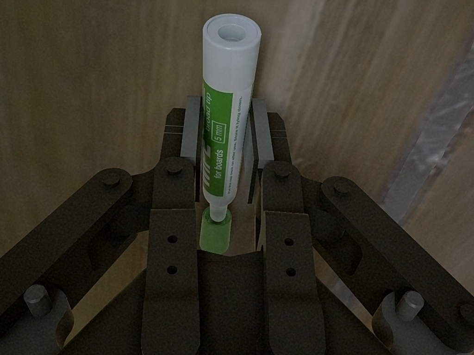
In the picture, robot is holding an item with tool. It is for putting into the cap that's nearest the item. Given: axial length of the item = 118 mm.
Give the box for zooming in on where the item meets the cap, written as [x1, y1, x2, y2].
[160, 170, 260, 270]
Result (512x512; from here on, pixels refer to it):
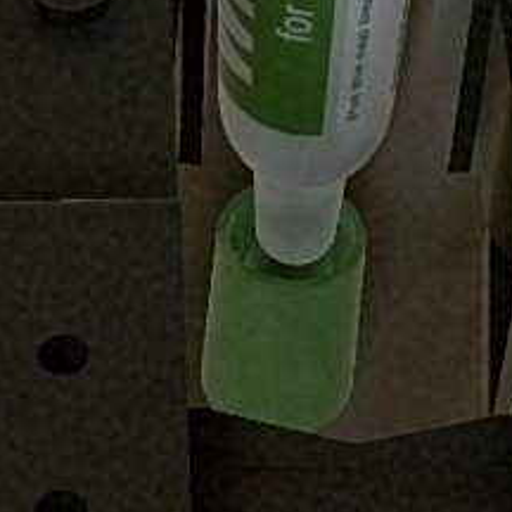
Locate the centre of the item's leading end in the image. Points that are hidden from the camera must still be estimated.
(284, 266)
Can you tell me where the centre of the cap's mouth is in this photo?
(291, 232)
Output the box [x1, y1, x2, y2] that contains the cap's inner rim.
[228, 185, 355, 280]
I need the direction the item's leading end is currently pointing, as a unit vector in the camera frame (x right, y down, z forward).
[-0.08, 0.59, 0.80]
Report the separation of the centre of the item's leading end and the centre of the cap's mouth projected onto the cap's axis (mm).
0.5
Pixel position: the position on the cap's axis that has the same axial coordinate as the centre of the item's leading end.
(292, 228)
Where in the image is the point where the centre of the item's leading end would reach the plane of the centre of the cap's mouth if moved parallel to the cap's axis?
(283, 270)
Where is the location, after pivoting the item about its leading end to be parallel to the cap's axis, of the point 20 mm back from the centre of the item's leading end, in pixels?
(297, 128)
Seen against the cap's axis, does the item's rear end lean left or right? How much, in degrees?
1° left
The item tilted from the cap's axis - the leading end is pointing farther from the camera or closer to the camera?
farther
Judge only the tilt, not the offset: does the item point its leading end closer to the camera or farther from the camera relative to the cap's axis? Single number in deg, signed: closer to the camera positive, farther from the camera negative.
-12
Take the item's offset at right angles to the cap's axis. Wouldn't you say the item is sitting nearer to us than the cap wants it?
Yes
